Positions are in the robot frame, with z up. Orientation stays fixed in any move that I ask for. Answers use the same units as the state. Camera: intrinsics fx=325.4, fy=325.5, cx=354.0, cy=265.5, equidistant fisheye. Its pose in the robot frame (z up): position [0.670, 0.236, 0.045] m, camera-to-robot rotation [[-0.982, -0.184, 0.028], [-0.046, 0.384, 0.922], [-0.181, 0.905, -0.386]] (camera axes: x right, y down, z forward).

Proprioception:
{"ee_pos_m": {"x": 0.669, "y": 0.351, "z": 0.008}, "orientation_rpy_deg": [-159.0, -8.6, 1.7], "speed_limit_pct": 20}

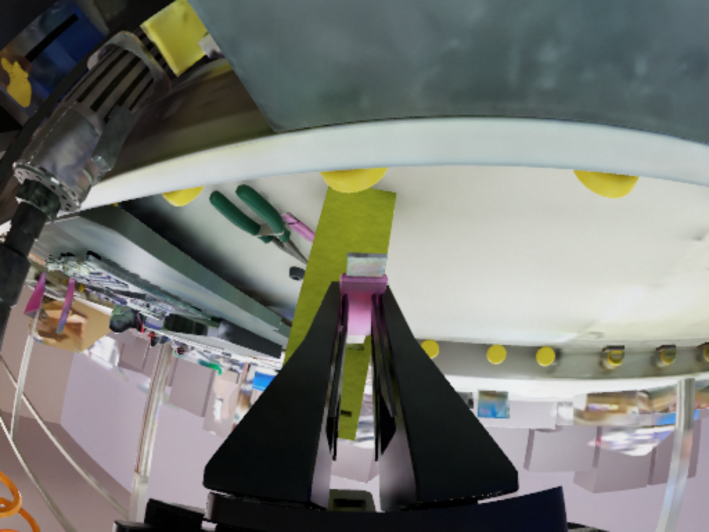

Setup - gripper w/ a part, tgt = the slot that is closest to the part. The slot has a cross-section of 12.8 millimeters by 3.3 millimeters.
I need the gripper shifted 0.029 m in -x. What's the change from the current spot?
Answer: {"x": -0.029, "y": 0.000, "z": 0.000}
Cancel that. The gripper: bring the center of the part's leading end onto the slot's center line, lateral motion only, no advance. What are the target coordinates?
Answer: {"x": 0.669, "y": 0.351, "z": 0.010}
